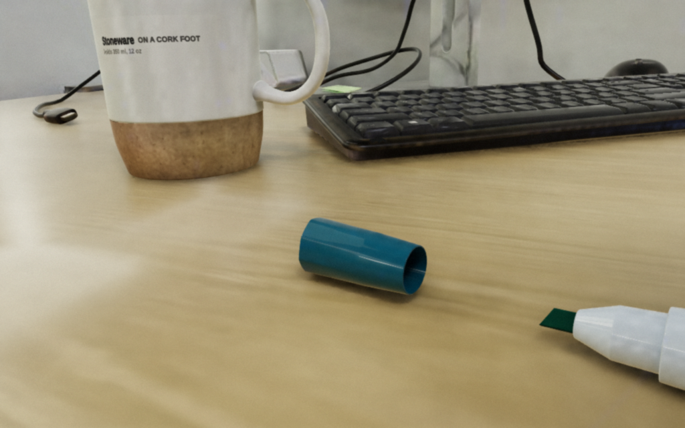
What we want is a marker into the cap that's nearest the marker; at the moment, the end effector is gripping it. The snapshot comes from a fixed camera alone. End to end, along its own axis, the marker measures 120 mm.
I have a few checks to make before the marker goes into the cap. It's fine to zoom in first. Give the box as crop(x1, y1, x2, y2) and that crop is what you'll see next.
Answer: crop(315, 30, 685, 400)
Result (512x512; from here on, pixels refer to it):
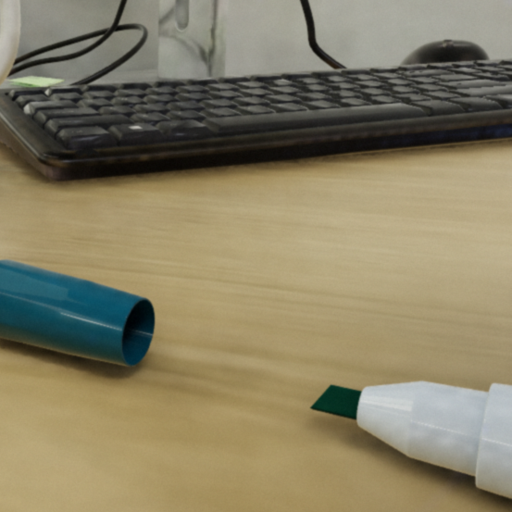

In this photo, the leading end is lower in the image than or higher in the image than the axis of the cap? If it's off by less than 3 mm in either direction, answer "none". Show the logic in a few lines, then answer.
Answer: Leading end at (313, 400), cap at (138, 332)
Gap along the axis ≈ 33.8 mm
Pushed straight in, it lands at (136, 352)
Its miss has a component of 19.7 px toward the bottom of the picture
Scale that way ≈ 5.1 px/mm
Offset = 19.7 / 5.1 = 3.9 mm
Answer: Lower

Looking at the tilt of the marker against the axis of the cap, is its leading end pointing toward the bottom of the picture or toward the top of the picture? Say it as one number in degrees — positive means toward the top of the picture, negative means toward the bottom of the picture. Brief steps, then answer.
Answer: Leading end at (313, 400)
20 mm back along its center line: (448, 432)
If it were straight, that would be at (447, 437)
The difference has a component of 5.3 px toward the top of the picture
At about 6.6 px/mm, that's 5.3 / 6.6 = 0.8 mm
Its back end leans asin(0.8 / 20) = 2° that way, so its leading end points toward the bottom of the picture
Answer: -2

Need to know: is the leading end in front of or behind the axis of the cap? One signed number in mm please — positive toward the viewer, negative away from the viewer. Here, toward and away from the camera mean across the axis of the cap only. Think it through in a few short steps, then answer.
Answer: Leading end at (313, 400), cap at (138, 332)
Gap along the axis ≈ 33.8 mm
Pushed straight in, it lands at (136, 352)
Its miss has a component of 3.0 px away from the viewer
Scale that way ≈ 2.22 px/mm
Offset = 3.0 / 2.22 = 1.4 mm
Answer: -1.4
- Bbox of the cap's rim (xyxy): [122, 299, 154, 364]
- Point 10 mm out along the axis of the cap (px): (185, 344)
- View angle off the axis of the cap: 64°
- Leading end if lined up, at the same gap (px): (316, 377)
